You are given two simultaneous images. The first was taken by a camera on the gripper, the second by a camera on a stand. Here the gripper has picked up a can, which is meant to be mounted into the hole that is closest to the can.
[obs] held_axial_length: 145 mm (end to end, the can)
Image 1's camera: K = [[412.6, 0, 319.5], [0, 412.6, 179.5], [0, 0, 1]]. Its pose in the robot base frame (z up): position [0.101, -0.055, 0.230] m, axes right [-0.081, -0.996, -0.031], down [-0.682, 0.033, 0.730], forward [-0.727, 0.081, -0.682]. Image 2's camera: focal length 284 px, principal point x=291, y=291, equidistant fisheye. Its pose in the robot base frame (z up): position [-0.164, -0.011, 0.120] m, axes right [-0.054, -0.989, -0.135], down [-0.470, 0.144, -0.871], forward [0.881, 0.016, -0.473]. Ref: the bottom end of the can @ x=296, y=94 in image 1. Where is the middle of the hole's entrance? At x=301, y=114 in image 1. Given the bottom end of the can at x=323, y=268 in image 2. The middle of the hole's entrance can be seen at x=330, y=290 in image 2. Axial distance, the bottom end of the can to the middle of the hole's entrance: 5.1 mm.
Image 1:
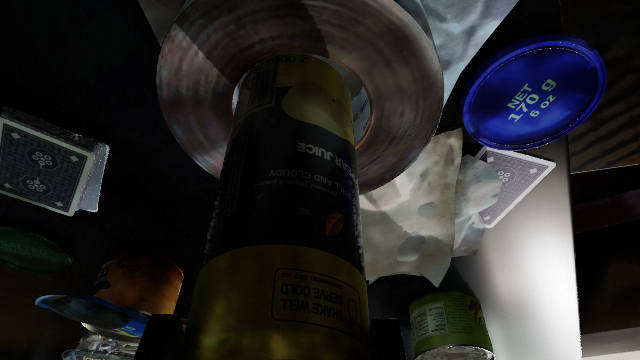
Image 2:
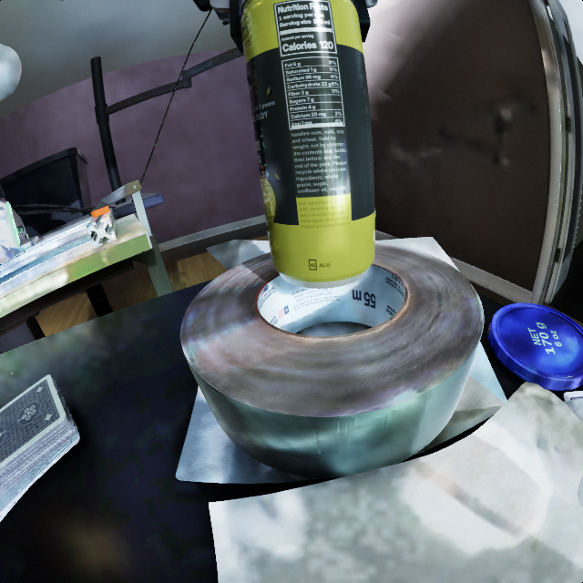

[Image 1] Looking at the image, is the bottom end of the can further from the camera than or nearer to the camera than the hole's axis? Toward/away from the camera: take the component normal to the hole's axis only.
Nearer
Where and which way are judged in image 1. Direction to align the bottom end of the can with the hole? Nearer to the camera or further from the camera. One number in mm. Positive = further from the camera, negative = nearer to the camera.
16
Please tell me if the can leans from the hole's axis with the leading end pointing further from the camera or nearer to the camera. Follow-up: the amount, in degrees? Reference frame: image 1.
Nearer, 0.3°
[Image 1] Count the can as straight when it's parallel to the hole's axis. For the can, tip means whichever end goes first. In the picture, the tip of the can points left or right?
left
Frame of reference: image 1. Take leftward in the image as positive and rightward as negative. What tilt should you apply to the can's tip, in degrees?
-1.7°
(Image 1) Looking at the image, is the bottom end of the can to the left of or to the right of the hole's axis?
Left
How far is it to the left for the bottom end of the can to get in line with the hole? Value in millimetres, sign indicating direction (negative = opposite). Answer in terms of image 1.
-4
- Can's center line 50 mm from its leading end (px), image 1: x=291, y=164
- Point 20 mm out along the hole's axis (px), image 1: x=298, y=139
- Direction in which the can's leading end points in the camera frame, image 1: [0.00, -0.74, 0.68]
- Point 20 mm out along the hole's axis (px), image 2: x=327, y=253
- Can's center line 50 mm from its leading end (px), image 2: x=317, y=176
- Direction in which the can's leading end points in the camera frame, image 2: [0.11, 0.87, 0.48]
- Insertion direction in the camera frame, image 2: [0.13, 0.87, 0.47]
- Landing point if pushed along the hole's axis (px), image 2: x=324, y=276
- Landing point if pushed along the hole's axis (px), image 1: x=296, y=89
